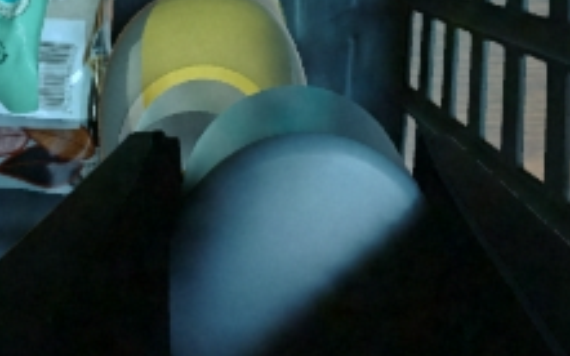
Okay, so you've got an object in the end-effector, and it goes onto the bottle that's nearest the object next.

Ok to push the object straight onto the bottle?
Not yet. Shift the object 16 mm to the left and 6 mm away from the viewer. Then slide it straight on.
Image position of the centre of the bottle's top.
(191,194)
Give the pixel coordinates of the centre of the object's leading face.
(294,203)
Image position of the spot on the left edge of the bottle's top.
(109,193)
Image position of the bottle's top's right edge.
(271,195)
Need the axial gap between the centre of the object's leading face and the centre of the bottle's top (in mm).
19 mm
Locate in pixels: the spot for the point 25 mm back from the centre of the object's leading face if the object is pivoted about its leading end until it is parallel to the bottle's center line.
(308,290)
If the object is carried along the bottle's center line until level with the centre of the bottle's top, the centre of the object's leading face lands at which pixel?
(287,161)
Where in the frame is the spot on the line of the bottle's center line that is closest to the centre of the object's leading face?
(180,243)
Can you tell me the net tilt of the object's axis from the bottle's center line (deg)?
1.2 degrees
